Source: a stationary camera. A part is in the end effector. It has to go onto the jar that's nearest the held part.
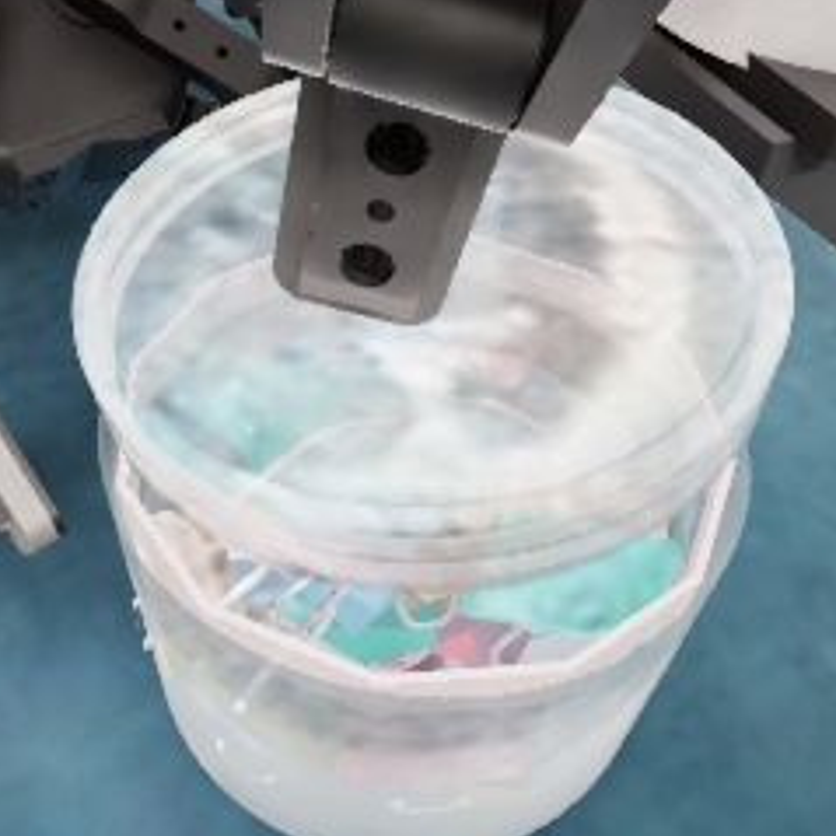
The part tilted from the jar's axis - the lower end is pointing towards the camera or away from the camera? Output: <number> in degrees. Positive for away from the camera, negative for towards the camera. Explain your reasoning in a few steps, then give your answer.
Lower end at (430,309)
10 mm back along its center line: (428,257)
If it were straight, that would be at (436,255)
The difference has a component of 2.5 px towards the camera
At about 4.23 px/mm, that's 2.5 / 4.23 = 0.6 mm
Its top leans asin(0.6 / 10) = 3° that way, so its lower end points away from the camera
So: 3
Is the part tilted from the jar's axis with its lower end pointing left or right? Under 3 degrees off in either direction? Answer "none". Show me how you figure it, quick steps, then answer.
Lower end at (430,309)
10 mm back along its center line: (428,257)
If it were straight, that would be at (436,255)
The difference has a component of 7.6 px left
At about 6.88 px/mm, that's 7.6 / 6.88 = 1.1 mm
Its top leans asin(1.1 / 10) = 6° that way, so its lower end points right
So: Right
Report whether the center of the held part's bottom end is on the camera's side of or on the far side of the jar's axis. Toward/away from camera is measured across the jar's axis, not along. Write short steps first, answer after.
Lower end at (430,309), jar at (429,412)
Gap along the axis ≈ 8.9 mm
Pushed straight on, it lands at (426,352)
Its miss has a component of 58.9 px away from the camera
Scale that way ≈ 4.45 px/mm
Offset = 58.9 / 4.45 = 13.2 mm
So: Far side
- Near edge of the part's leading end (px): (399,594)
